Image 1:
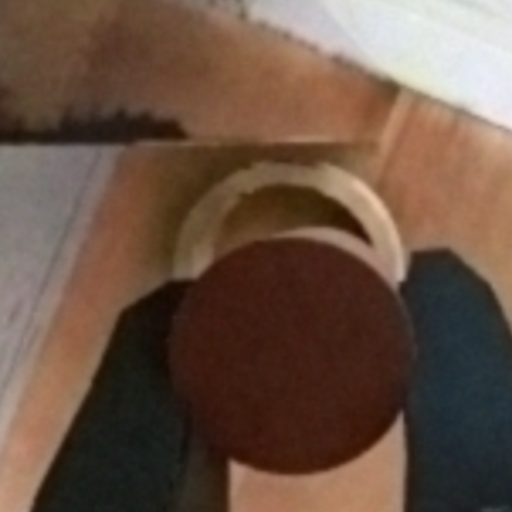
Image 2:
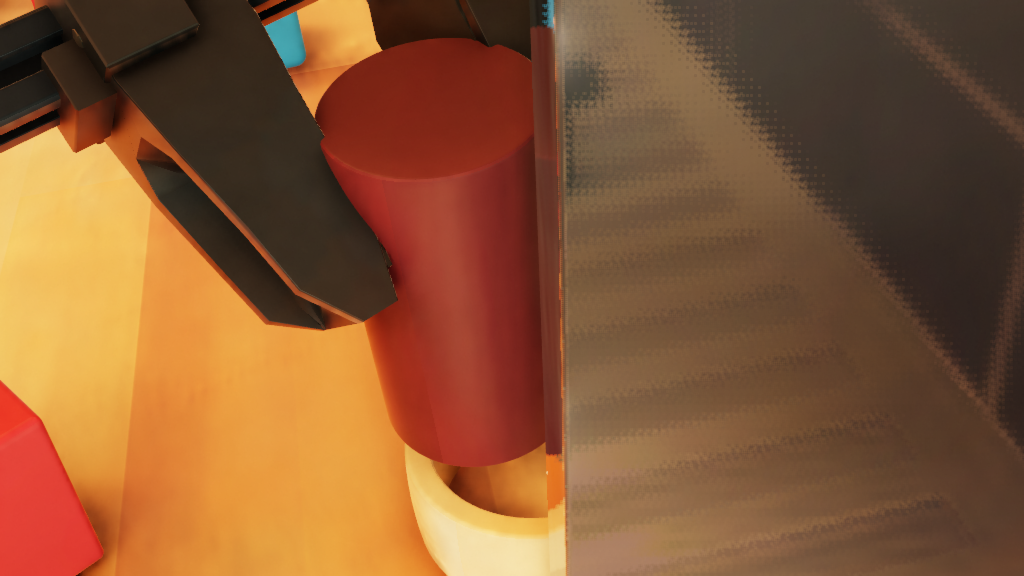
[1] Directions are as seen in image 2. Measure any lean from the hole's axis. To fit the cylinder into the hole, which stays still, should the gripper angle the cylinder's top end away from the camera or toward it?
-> Angle the top end 6 degrees away from the camera.

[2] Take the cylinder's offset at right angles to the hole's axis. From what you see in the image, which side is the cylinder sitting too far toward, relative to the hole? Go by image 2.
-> The left
